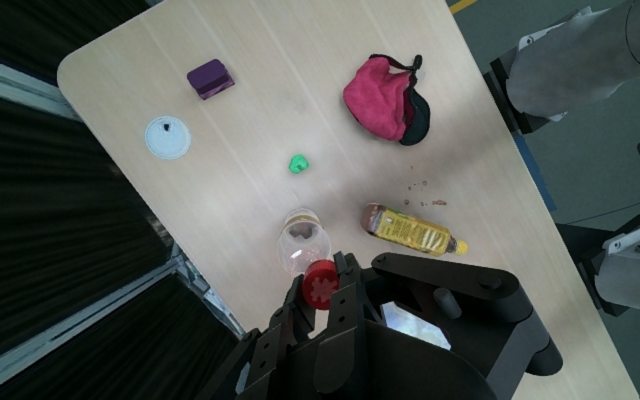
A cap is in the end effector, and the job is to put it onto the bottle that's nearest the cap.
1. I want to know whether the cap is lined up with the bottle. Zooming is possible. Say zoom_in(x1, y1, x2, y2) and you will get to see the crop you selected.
zoom_in(250, 210, 370, 330)
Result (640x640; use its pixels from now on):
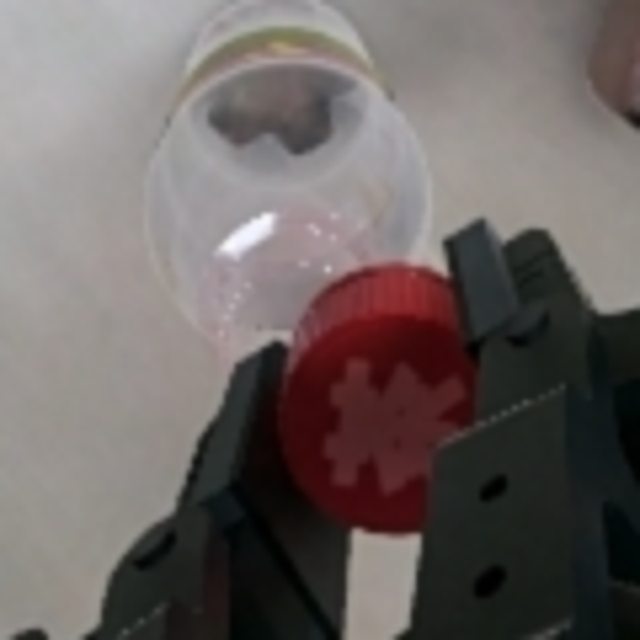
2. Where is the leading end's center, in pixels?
(395, 367)
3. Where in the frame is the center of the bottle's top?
(301, 345)
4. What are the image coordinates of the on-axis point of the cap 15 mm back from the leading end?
(395, 425)
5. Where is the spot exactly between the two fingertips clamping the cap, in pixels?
(398, 365)
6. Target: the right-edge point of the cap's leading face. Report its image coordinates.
(501, 350)
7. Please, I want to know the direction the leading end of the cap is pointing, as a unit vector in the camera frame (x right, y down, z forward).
[0.02, -0.07, 1.00]
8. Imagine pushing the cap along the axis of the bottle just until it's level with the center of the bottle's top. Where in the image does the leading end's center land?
(383, 323)
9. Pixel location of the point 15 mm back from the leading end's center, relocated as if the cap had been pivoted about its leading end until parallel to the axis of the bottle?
(410, 424)
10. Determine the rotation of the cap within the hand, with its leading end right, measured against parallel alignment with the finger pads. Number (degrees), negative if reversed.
0
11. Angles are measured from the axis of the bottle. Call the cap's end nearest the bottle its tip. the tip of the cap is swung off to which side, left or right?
right
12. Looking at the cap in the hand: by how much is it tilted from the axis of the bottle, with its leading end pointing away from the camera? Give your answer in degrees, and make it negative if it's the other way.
1
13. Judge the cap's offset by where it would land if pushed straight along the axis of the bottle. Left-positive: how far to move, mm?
13 mm
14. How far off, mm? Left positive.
-13 mm
